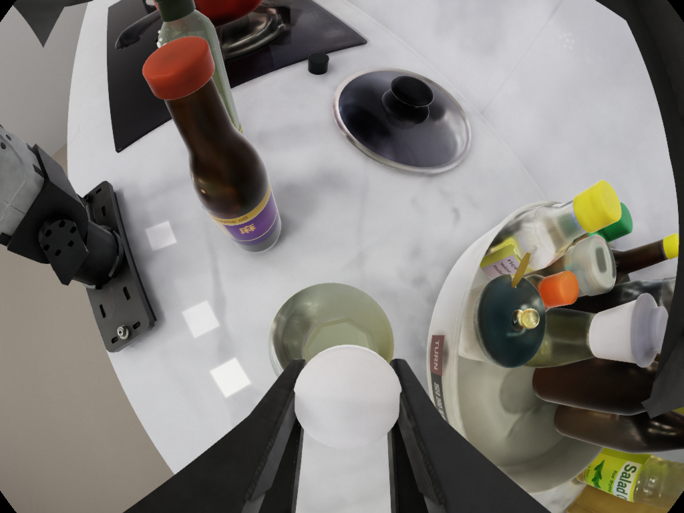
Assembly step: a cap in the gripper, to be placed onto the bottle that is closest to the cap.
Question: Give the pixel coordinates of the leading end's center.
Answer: (347,392)
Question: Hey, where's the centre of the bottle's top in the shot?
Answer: (342,355)
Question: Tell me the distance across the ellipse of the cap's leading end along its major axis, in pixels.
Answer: 97
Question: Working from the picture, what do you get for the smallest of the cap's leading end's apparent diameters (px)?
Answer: 91
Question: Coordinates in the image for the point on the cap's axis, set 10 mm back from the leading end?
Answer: (347,400)
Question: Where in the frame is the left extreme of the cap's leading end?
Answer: (298,391)
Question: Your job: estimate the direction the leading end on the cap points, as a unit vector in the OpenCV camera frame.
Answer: [0.01, 0.24, 0.97]
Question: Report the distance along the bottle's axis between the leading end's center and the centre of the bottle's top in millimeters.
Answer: Hard to tell when looking along the axis: roughly 2 to 13 mm. A look from the side would settle it.
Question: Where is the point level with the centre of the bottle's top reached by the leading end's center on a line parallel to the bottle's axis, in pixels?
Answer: (345,389)
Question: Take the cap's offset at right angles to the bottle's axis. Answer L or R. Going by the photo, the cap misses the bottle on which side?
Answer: R
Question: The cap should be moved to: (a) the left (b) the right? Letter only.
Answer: a
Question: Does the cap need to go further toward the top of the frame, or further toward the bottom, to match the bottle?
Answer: Further toward the top
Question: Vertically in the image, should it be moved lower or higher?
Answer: Higher
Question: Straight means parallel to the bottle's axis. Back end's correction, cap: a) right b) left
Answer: a
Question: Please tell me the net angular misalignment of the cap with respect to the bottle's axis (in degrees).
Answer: 6
